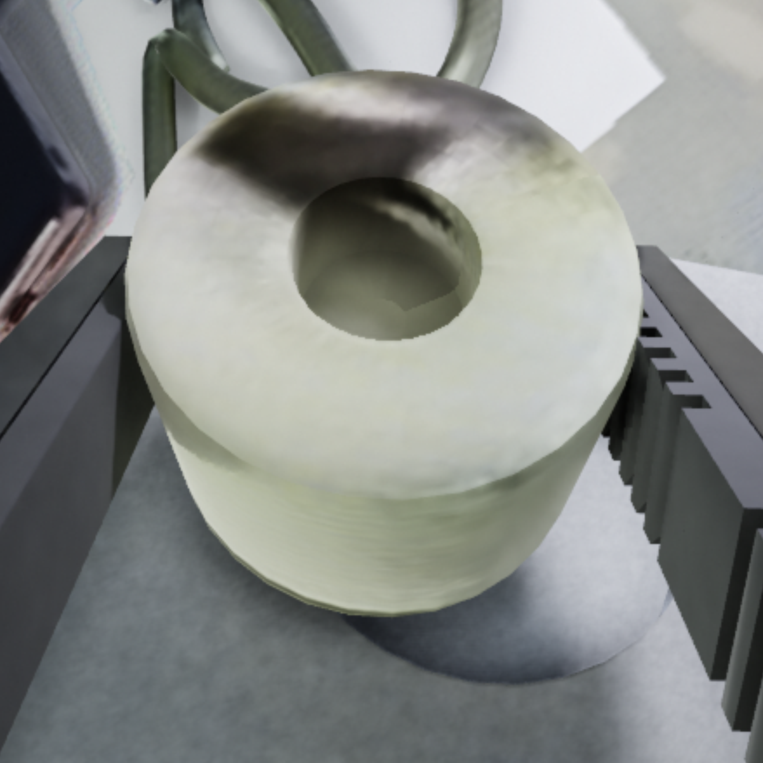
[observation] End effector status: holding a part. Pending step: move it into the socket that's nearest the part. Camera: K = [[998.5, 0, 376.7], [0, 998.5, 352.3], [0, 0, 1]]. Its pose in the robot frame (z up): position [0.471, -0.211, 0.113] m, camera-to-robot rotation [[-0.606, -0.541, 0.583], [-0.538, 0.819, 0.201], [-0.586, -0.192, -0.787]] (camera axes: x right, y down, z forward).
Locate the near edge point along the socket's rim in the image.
[470, 682]
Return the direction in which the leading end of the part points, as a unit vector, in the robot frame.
[0.24, 0.59, -0.77]
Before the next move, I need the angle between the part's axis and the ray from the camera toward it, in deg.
26.3
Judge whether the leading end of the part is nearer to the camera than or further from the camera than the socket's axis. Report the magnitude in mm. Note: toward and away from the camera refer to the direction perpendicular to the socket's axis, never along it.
0.9 mm further
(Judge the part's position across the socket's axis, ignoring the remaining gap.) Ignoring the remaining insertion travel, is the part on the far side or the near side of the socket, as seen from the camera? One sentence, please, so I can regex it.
It is on the far side.
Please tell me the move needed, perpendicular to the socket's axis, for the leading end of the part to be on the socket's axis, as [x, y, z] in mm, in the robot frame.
[-9.2, -5.0, -6.4]
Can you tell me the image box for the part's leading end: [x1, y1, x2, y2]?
[182, 258, 576, 619]
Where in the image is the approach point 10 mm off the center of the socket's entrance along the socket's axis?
[497, 423]
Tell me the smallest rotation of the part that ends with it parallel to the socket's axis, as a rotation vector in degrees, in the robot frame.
[3, 3, 3]
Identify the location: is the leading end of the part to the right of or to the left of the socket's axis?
left
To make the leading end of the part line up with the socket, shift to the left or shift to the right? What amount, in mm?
12.2 mm right
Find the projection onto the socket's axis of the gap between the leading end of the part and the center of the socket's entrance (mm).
6.3
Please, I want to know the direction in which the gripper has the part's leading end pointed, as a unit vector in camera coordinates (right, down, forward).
[-0.02, 0.50, 0.86]
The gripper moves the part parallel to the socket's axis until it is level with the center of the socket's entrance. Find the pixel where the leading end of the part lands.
[378, 450]
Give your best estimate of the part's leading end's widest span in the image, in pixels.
395
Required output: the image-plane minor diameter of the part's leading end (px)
359
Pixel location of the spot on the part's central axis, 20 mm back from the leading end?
[383, 320]
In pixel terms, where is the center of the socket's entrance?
[487, 470]
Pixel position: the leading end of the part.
[379, 420]
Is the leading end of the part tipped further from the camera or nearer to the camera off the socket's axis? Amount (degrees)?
4.8° further
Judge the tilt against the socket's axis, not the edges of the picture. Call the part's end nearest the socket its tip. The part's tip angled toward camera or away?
away
